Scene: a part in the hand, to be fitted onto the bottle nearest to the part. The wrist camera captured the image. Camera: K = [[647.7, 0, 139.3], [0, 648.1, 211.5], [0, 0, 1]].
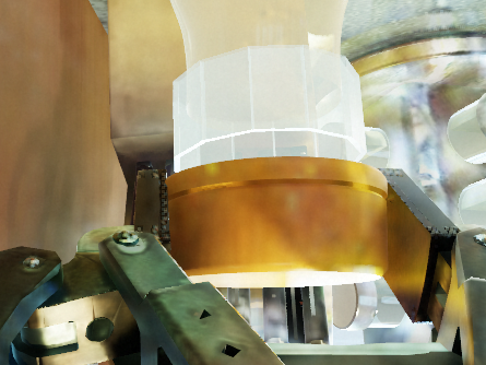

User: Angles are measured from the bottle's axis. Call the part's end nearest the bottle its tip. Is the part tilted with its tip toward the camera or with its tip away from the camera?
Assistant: It's tilted 3° with its tip toward the camera.

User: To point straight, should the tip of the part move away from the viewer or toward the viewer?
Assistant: away

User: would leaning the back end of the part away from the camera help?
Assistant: no

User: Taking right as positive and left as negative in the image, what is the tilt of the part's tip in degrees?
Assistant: 2°

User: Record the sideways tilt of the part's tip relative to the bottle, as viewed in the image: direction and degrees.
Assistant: Right, 2°

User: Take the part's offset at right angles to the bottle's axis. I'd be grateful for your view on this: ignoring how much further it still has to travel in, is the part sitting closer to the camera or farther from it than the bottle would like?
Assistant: closer

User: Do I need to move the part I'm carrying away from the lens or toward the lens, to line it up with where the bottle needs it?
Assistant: I need to move it away from the lens.
